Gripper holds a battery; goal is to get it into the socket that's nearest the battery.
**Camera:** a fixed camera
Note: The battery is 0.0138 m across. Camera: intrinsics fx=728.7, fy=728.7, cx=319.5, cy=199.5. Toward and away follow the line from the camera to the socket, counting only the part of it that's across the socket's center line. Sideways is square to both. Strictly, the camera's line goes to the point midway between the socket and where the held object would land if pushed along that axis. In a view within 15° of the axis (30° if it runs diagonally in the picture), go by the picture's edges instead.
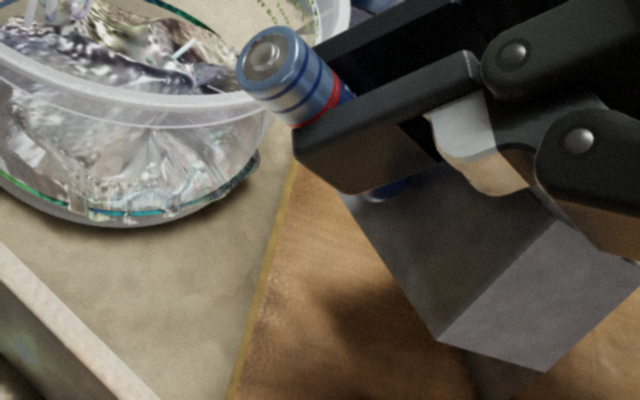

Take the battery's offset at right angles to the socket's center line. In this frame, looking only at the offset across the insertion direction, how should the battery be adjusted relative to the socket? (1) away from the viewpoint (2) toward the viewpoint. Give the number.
1
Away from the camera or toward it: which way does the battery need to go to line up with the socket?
away
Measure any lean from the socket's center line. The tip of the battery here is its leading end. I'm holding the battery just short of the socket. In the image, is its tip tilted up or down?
Down
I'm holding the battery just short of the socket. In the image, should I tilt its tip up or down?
Up
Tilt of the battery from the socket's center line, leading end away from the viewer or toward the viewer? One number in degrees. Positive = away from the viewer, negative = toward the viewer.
8.0
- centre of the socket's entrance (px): (382, 171)
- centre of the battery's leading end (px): (387, 172)
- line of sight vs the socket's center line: 44.4°
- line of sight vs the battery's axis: 36.9°
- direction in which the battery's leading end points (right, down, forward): [0.51, 0.38, 0.77]
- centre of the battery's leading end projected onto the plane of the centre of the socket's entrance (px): (394, 176)
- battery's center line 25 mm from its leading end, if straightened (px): (312, 133)
